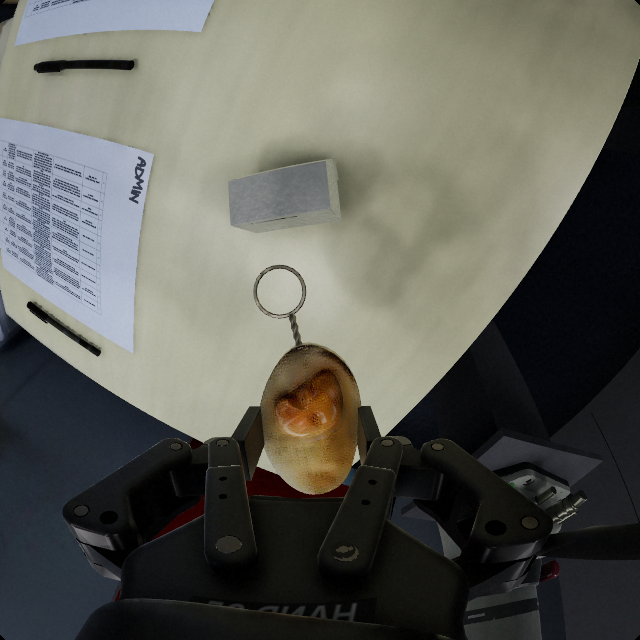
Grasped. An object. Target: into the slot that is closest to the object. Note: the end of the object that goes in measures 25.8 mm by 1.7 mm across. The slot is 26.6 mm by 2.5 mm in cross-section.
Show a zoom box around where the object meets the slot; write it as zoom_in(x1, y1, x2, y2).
zoom_in(120, 140, 430, 450)
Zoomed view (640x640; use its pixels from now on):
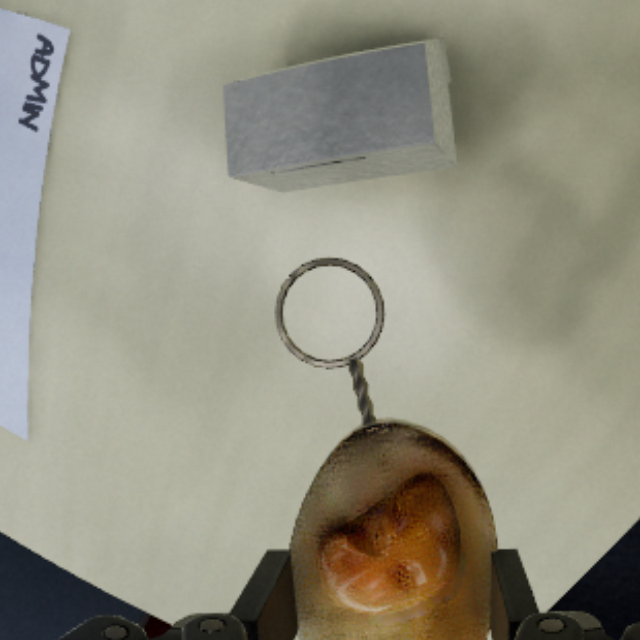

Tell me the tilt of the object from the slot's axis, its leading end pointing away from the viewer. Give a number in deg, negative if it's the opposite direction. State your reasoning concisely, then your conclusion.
If it were straight, the object would be seen about 86° from end-on
It's seen about 87° from end-on
Its rear end leans 87 - 86 = 1° away from the viewer, so its leading end points toward the viewer
Final answer: -1

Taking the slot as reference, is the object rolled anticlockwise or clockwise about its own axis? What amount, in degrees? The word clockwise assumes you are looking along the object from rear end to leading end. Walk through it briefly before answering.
Across its leading end, its midline runs from (299, 260) to (348, 255)
Matched to the slot, that would run from (301, 260) to (347, 255)
So it's rolled about 11° clockwise
Final answer: Clockwise, 11°
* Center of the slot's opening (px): (317, 165)
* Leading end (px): (324, 257)
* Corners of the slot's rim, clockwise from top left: (268, 173), (365, 156), (367, 158), (272, 174)
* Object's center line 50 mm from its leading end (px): (344, 467)
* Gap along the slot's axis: 25.1 mm
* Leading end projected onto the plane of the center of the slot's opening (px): (314, 152)
